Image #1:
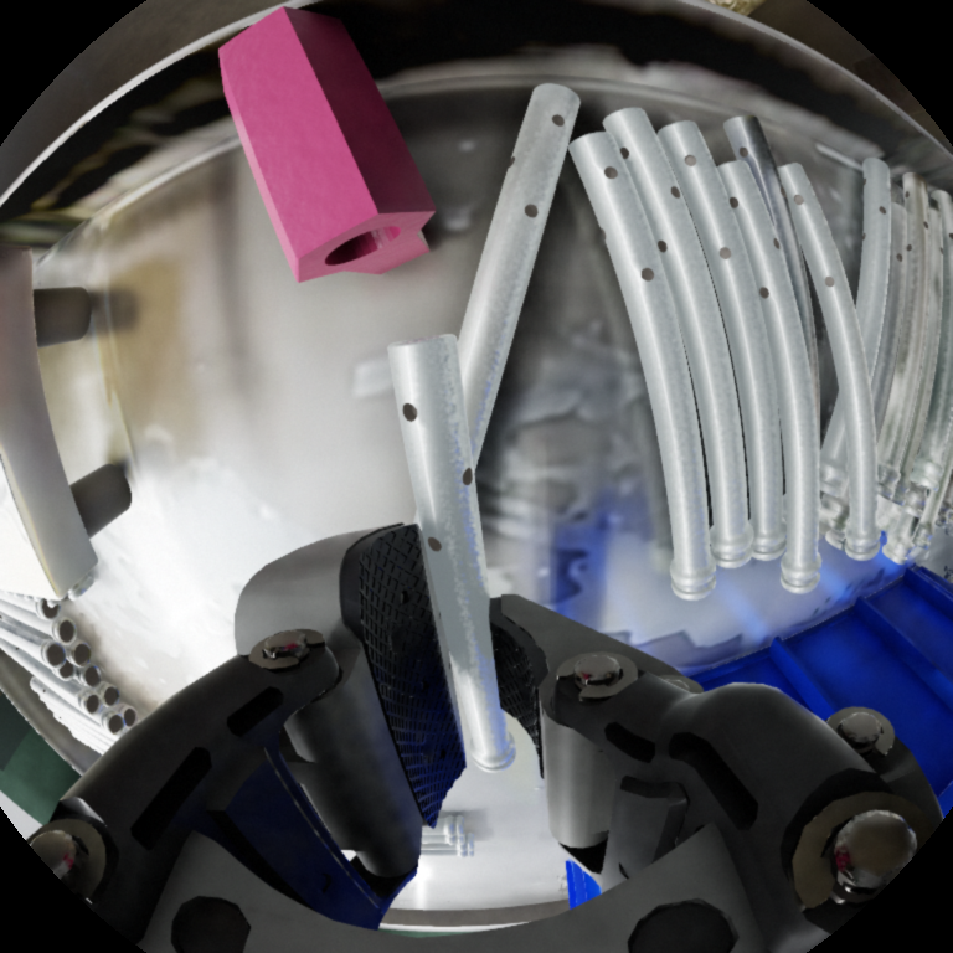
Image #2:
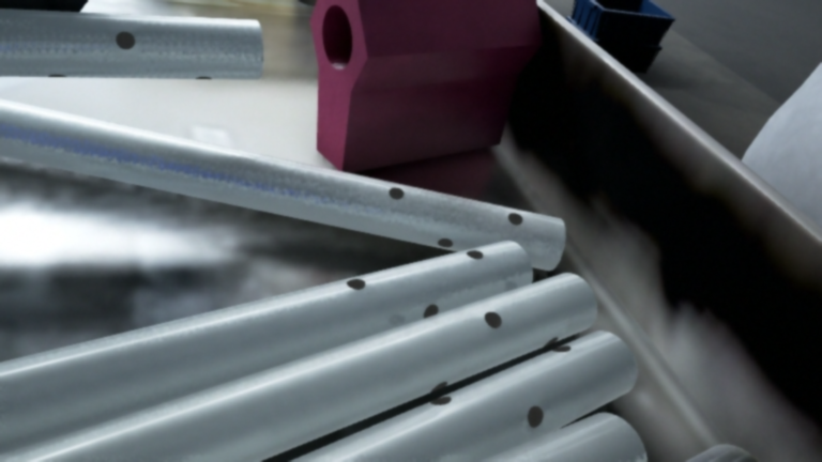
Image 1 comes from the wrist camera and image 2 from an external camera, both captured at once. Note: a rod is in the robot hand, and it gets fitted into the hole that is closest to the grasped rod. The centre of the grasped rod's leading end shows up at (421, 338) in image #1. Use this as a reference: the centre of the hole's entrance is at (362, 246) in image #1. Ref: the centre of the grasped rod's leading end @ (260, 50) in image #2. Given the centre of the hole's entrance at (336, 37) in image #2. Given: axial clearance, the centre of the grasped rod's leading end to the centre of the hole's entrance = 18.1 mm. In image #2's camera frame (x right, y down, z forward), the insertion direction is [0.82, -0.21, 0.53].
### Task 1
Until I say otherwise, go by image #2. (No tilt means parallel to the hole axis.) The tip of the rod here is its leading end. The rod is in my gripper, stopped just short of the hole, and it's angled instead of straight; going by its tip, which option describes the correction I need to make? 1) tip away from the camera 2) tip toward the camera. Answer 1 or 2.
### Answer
1
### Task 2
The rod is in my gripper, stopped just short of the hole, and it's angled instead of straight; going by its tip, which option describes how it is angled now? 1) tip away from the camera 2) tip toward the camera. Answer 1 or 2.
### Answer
2
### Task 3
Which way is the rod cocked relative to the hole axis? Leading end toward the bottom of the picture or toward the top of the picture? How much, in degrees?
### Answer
5° down
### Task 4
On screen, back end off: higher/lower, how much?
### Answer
Higher, 5°
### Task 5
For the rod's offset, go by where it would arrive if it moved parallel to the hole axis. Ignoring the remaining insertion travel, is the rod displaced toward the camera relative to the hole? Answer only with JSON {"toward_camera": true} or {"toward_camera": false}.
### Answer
{"toward_camera": true}
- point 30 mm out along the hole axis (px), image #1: (436, 411)
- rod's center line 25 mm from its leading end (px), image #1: (443, 480)
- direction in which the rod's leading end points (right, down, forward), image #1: [-0.12, -0.91, -0.40]
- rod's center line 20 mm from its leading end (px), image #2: (148, 47)
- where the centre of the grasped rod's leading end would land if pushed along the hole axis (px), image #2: (342, 45)
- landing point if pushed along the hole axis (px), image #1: (377, 240)
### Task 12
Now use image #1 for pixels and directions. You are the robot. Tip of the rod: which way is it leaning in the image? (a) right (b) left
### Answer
a
